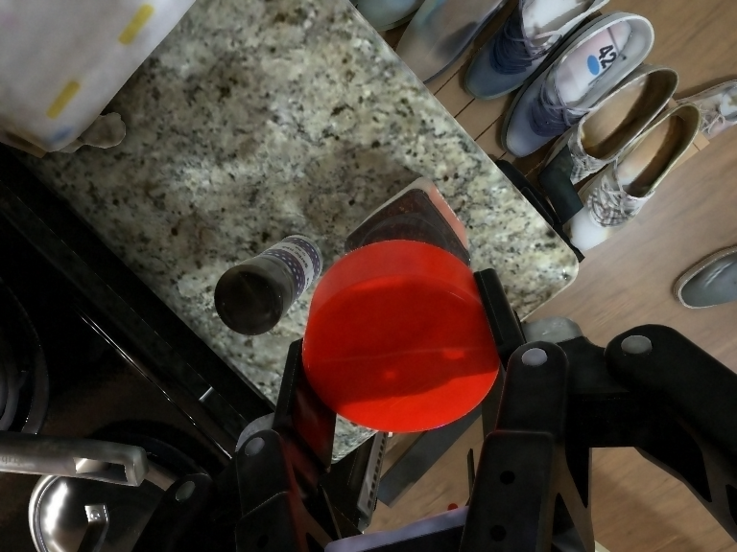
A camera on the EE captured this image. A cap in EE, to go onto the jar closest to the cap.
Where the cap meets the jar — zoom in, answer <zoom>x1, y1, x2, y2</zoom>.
<zoom>190, 110, 570, 490</zoom>
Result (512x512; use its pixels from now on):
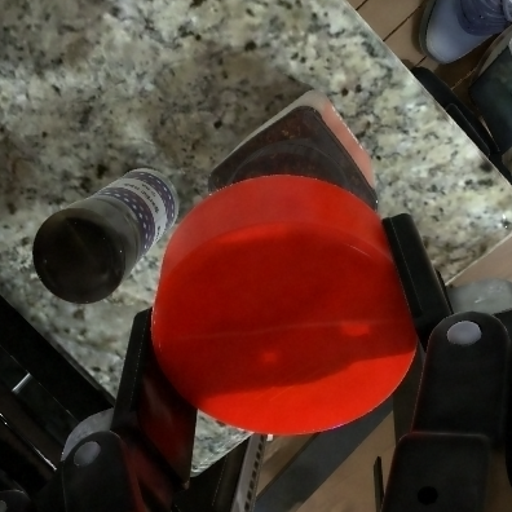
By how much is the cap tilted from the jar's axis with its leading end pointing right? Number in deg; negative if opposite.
-7
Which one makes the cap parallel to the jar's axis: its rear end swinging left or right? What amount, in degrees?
left, 7 deg
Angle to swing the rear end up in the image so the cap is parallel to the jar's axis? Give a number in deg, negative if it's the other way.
13
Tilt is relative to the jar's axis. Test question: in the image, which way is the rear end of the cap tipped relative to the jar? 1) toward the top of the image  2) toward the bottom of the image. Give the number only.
2
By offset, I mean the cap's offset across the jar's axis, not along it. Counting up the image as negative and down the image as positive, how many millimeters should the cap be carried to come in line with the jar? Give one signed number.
+11.4 mm
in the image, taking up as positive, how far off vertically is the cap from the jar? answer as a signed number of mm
+11.4 mm
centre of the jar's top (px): (283, 219)
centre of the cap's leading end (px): (280, 281)
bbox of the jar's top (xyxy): [218, 153, 351, 282]
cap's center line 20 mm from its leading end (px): (282, 335)
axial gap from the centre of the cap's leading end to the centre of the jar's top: 0.0948 m
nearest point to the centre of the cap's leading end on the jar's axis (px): (245, 323)
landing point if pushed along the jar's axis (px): (305, 190)
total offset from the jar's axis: 0.0139 m
